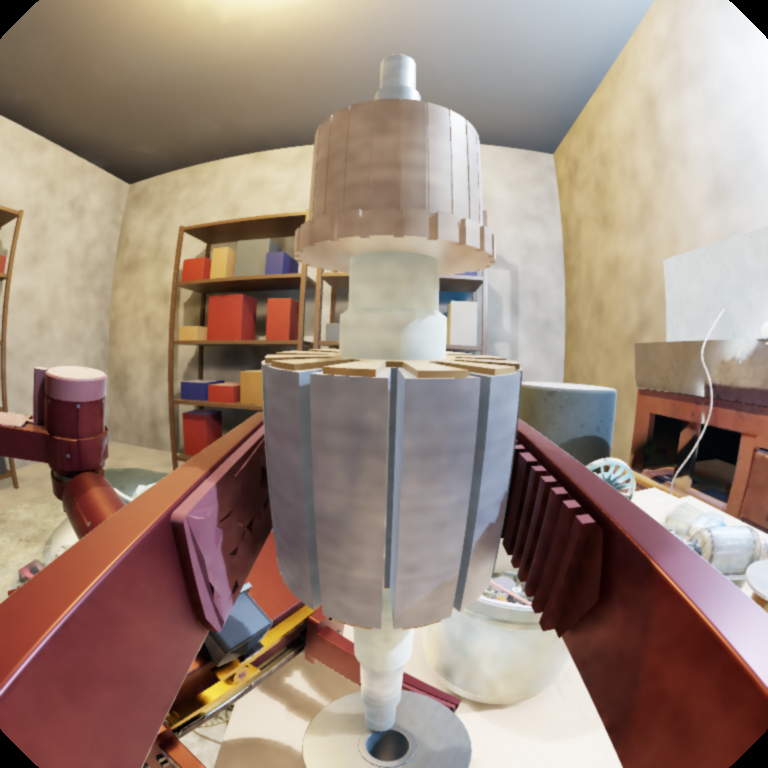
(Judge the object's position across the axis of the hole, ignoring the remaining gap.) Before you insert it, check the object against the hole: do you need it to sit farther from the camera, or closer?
Closer
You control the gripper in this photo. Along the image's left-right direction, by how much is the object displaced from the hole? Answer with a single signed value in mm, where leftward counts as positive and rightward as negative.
+3 mm
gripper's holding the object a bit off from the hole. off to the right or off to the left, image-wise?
to the left
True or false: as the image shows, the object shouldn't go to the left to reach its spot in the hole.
True
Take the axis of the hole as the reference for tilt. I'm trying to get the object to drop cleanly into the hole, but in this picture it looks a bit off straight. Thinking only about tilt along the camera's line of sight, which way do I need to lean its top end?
Away from the camera
